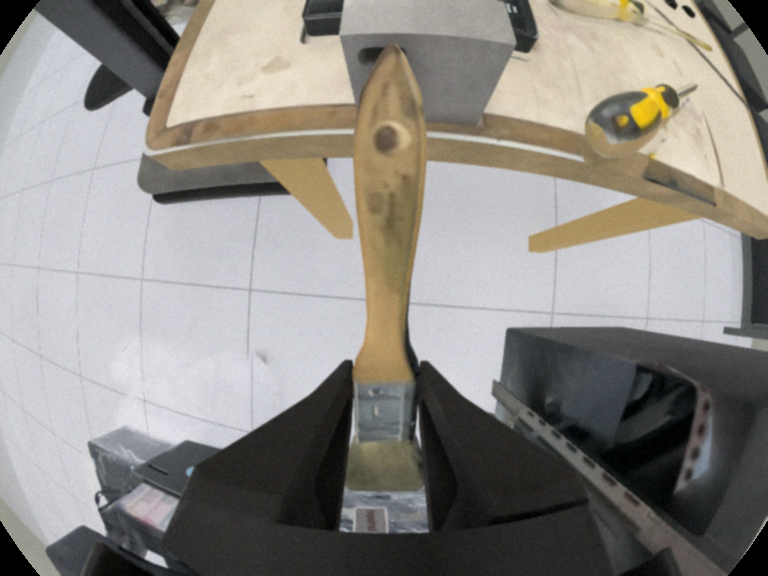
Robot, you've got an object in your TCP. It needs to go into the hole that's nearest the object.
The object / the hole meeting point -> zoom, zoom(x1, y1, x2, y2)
zoom(310, 0, 550, 240)
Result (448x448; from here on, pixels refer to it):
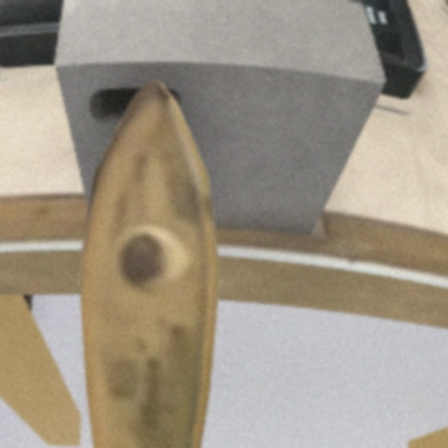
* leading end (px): (153, 85)
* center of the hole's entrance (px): (135, 105)
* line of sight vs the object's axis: 63 degrees
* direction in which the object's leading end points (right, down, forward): [0.01, -0.95, -0.31]
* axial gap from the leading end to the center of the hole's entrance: 2.2 mm
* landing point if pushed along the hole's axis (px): (153, 76)
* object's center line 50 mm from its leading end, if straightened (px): (150, 347)
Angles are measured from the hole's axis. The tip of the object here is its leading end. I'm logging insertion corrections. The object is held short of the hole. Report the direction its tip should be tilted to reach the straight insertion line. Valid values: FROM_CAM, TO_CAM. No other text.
FROM_CAM
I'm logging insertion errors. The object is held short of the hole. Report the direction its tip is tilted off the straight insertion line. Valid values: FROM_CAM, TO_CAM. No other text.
TO_CAM
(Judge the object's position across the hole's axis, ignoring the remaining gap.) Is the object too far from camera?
No
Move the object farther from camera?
Yes
